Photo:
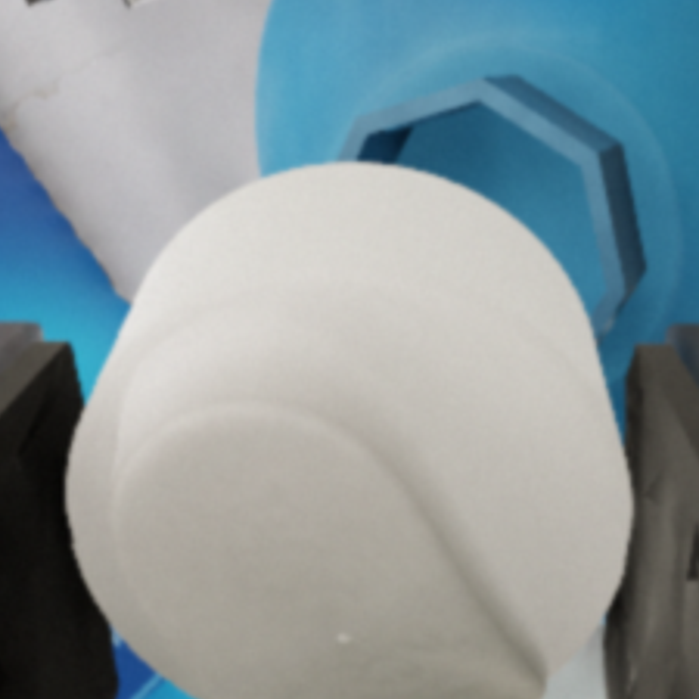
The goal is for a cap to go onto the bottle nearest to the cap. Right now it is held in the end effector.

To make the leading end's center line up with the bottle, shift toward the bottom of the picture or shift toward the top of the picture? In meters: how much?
0.0058 m up
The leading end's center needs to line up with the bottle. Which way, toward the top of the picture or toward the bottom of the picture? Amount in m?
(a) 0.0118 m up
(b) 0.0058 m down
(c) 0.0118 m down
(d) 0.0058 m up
d
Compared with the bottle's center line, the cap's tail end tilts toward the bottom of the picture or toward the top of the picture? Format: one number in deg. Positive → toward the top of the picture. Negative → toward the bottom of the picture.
-15
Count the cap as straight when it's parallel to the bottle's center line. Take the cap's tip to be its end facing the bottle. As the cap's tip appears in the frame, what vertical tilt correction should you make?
Tip tilted down
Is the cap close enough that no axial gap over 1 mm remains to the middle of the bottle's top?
no
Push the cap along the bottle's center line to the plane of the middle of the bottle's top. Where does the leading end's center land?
(449, 339)
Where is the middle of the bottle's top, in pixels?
(458, 265)
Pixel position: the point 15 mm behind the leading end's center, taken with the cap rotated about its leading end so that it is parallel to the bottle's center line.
(276, 467)
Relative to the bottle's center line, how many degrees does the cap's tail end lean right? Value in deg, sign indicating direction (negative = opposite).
15
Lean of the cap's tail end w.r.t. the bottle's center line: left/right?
right
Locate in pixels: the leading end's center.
(361, 404)
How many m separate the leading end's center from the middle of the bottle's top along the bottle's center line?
0.0223 m
